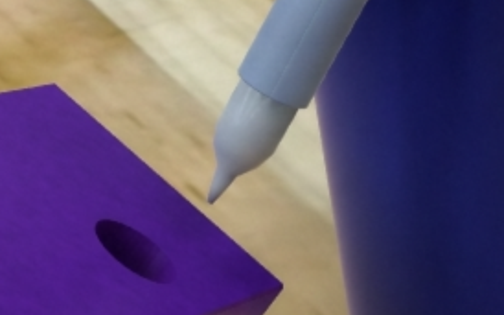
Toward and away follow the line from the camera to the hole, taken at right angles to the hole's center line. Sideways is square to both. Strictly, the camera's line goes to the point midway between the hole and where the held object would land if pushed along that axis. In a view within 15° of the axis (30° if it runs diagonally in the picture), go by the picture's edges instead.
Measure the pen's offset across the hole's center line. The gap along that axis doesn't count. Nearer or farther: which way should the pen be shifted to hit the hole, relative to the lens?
Nearer
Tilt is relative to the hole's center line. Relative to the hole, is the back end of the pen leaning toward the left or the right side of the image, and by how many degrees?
Toward the left side, 7 degrees
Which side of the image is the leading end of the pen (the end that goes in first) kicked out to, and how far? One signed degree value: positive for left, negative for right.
-7°
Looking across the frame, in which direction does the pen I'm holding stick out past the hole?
To the right.
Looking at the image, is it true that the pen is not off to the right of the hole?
No
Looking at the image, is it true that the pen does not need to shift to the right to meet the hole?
Yes
